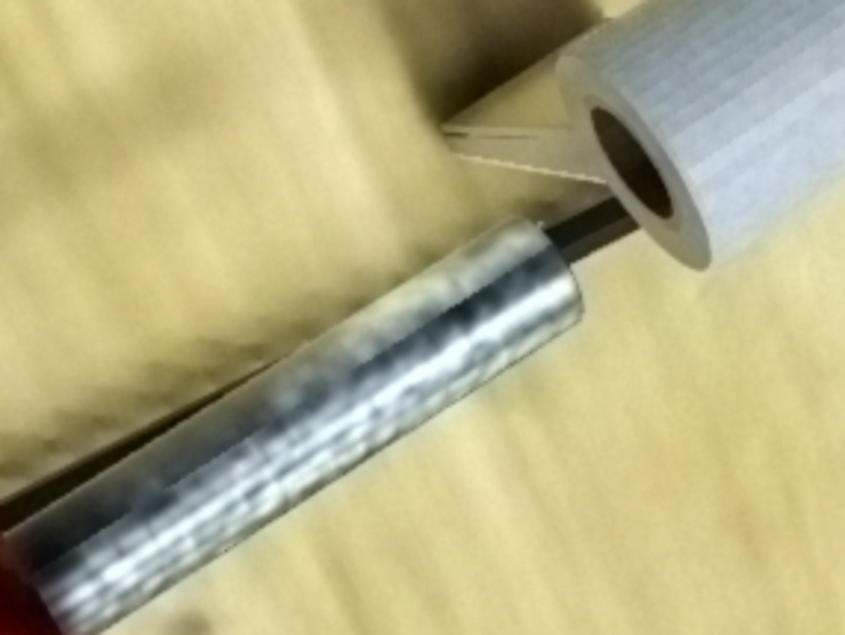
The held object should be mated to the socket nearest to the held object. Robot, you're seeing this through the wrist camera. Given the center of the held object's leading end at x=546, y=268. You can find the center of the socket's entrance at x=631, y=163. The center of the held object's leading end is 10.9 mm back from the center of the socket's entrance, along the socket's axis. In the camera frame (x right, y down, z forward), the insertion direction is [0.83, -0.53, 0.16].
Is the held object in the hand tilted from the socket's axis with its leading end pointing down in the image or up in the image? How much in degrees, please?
1.3° down
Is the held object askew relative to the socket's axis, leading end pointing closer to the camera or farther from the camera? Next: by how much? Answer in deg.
7.8° farther
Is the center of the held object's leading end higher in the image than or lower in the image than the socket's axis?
Lower
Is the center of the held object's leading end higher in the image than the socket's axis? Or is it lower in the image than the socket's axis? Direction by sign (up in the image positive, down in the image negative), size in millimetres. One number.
-3
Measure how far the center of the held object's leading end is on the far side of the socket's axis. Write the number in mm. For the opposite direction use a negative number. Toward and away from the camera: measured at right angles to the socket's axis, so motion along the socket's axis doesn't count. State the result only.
0
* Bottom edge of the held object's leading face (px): x=580, y=321
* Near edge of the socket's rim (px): x=646, y=152
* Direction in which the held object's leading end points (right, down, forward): [0.83, -0.47, 0.29]
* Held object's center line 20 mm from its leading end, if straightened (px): x=343, y=403
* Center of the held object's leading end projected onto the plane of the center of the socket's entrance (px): x=654, y=195
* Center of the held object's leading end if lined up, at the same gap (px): x=523, y=234
